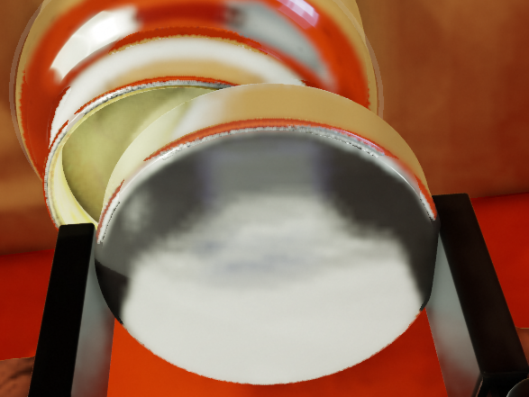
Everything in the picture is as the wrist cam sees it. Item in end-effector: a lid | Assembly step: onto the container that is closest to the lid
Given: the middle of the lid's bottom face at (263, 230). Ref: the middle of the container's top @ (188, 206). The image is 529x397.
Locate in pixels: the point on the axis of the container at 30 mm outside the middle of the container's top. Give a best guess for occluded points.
(178, 324)
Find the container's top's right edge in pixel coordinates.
(336, 210)
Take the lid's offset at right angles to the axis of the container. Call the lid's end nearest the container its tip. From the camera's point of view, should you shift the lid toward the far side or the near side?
The near side
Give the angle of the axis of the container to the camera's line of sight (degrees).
42°
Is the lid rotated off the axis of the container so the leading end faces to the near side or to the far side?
Far side
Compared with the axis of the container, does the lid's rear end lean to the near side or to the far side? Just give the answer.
Near side
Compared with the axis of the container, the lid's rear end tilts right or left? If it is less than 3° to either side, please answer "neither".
neither
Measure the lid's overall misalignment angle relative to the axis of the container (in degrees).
6°
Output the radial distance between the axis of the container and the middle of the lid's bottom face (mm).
15.3 mm
